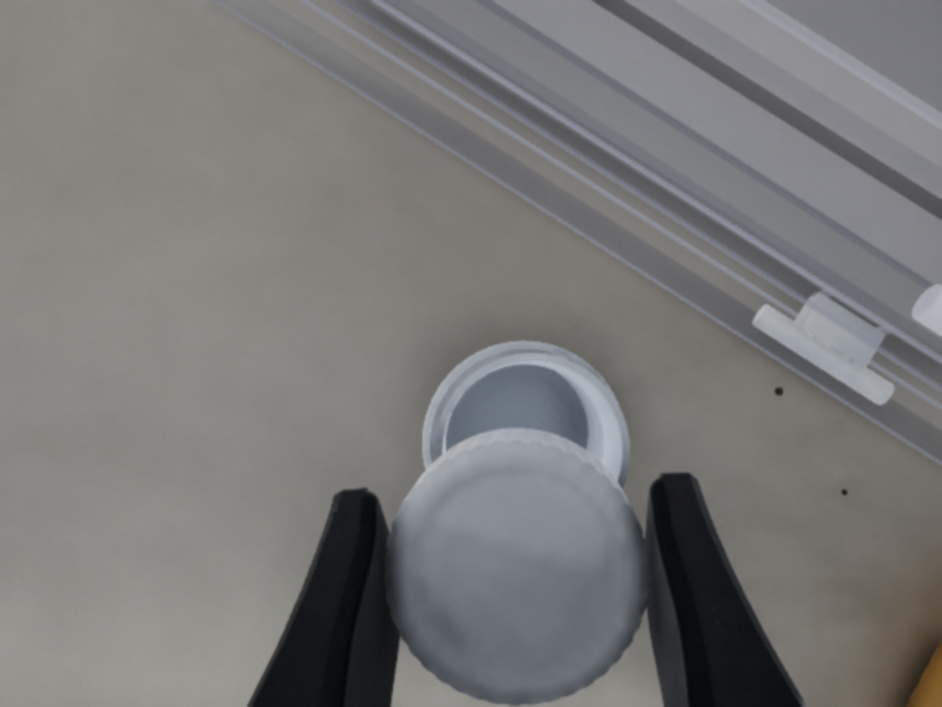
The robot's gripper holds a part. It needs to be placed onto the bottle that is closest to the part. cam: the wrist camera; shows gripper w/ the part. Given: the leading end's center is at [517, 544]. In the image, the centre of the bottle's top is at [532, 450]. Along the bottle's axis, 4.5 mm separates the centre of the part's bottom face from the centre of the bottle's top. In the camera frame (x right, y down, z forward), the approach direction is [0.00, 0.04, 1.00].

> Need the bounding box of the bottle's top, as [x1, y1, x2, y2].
[433, 351, 631, 549]

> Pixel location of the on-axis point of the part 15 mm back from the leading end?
[515, 570]

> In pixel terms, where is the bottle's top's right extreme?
[631, 450]

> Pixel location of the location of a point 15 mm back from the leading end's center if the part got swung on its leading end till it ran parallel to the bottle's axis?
[523, 562]

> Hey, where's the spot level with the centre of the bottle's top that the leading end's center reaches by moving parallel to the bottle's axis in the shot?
[516, 540]

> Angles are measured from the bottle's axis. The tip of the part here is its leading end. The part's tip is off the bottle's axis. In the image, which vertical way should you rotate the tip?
Down

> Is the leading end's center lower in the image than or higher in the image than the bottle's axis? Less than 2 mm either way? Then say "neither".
lower

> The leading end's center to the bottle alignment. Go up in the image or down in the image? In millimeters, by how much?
up, 13.9 mm

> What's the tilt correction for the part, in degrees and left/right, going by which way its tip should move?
4° left

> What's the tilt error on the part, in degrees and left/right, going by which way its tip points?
4° right

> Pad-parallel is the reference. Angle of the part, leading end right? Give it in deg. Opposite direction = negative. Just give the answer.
-1
